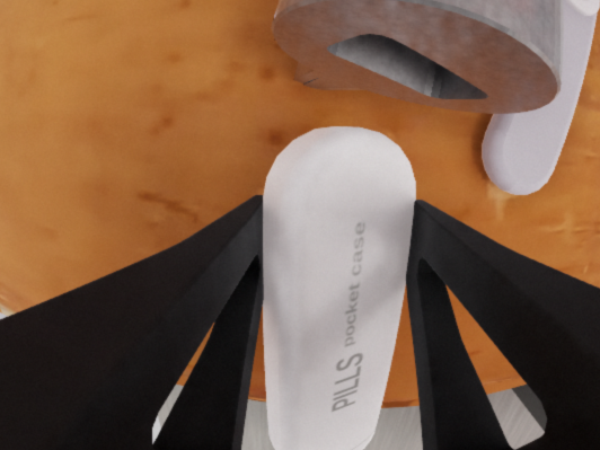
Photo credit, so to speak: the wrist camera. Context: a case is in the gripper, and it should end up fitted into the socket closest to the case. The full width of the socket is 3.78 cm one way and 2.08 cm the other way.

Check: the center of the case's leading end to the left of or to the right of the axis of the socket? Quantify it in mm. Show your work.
Leading end at (346, 126), socket at (412, 73)
Gap along the axis ≈ 15.1 mm
Pushed straight in, it lands at (361, 63)
Its miss has a component of 52.0 px to the left
Scale that way ≈ 4.38 px/mm
Offset = 52.0 / 4.38 = 11.9 mm
So: 11.9 mm left
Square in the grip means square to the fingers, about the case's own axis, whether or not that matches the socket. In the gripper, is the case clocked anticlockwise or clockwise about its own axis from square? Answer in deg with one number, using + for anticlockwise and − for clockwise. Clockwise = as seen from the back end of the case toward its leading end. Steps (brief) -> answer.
Across its leading end, its midline runs from (320, 125) to (370, 128)
Square in the fingers, that would run from (317, 125) to (376, 128)
So it's rolled about 29° clockwise
So: -29
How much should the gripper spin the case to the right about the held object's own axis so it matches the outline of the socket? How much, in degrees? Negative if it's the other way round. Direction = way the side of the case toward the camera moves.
-1
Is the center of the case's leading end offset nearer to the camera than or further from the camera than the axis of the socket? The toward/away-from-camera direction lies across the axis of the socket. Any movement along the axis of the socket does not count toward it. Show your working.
Leading end at (346, 126), socket at (412, 73)
Gap along the axis ≈ 15.1 mm
Pushed straight in, it lands at (361, 63)
Its miss has a component of 2.7 px further from the camera
Scale that way ≈ 1.26 px/mm
Offset = 2.7 / 1.26 = 2.1 mm
So: further
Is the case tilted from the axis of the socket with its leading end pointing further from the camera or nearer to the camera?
nearer
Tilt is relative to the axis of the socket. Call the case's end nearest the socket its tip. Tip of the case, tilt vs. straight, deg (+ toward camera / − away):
5°
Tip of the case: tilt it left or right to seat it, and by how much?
Right by 10°
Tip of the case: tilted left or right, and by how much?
Left by 10°
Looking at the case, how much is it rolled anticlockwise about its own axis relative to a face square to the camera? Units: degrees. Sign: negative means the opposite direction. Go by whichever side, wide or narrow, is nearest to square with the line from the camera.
-33
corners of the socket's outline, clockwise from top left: (319, 49), (375, 29), (495, 99), (433, 99)
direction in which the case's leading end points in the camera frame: [0.05, -1.00, -0.06]
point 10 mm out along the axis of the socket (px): (404, 115)
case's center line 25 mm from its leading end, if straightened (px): (320, 232)
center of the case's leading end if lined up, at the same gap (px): (398, 138)
